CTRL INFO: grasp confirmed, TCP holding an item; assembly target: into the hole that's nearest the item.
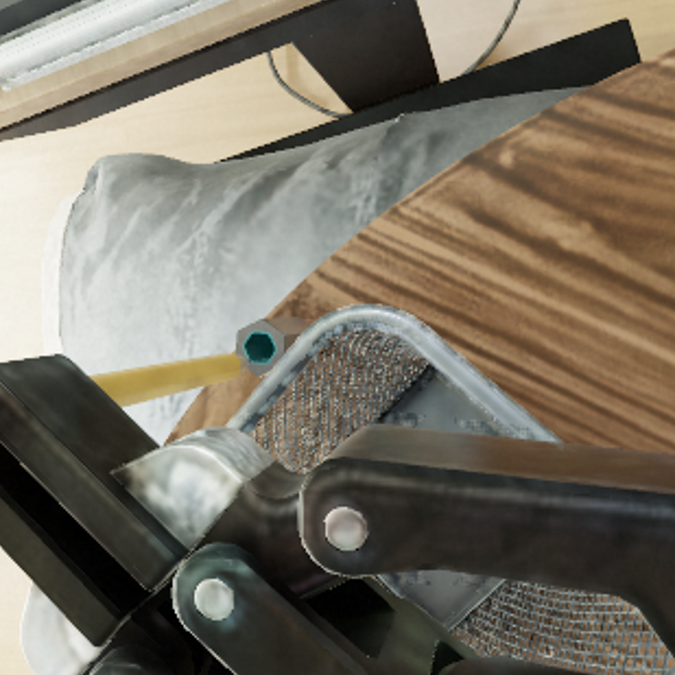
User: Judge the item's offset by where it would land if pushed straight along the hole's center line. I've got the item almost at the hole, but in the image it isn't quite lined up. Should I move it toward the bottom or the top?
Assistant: top
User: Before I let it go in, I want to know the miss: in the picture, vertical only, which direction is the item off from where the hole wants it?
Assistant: Down
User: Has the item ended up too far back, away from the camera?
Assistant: Yes
